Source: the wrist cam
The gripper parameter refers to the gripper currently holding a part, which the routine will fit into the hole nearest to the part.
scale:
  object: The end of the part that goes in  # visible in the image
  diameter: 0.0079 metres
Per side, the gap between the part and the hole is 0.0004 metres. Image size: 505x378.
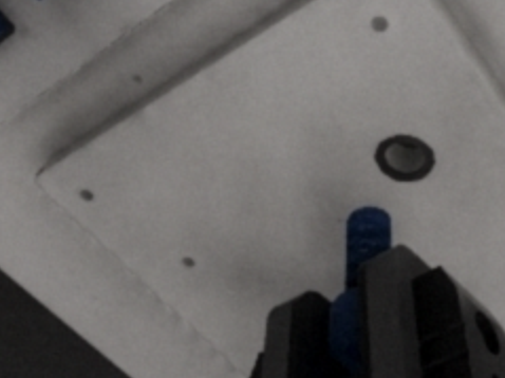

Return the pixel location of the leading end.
(368, 220)
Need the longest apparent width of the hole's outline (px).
41 px
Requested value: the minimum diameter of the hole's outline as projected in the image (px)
32 px
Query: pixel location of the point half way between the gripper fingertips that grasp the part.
(372, 341)
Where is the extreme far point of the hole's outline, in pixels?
(400, 174)
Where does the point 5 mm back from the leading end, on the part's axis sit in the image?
(369, 241)
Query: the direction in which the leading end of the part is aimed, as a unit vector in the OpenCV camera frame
[-0.01, -0.64, 0.77]
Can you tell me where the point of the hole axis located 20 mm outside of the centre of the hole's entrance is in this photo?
(390, 219)
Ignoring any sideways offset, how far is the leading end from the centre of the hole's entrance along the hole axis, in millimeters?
29.3 mm
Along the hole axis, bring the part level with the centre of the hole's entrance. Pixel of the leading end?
(394, 129)
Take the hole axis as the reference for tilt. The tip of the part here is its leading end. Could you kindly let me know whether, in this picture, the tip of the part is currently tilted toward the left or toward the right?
The tip is tilted toward the left.
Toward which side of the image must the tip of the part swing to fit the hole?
Right
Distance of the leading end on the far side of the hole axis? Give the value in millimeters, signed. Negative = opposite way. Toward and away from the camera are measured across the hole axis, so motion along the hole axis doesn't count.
-6.9
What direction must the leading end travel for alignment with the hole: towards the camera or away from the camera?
Away
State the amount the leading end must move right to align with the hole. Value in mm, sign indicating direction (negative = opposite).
+3.8
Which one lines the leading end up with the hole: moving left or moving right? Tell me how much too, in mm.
Right, 3.8 mm
